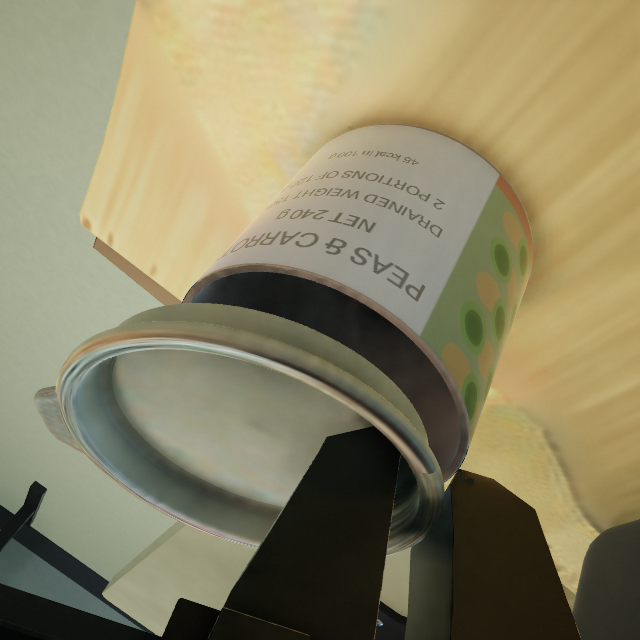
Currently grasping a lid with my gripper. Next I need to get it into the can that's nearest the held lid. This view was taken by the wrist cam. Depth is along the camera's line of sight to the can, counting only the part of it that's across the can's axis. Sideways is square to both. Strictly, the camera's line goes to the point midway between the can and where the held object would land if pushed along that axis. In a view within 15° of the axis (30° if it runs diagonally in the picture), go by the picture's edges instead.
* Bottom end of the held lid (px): (259, 423)
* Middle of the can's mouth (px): (311, 395)
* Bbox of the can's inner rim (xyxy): [183, 272, 459, 493]
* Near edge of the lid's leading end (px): (314, 327)
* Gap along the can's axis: 15.6 mm
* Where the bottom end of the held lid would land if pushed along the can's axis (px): (299, 362)
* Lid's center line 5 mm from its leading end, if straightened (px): (245, 445)
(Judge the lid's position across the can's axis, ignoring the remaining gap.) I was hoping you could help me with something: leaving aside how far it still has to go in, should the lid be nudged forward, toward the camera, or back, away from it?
back
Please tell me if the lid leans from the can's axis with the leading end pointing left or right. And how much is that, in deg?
11 deg left
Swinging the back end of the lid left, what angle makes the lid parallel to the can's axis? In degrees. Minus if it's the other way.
+11
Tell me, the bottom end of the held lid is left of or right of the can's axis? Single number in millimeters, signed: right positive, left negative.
-5.4
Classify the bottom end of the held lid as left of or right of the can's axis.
Left
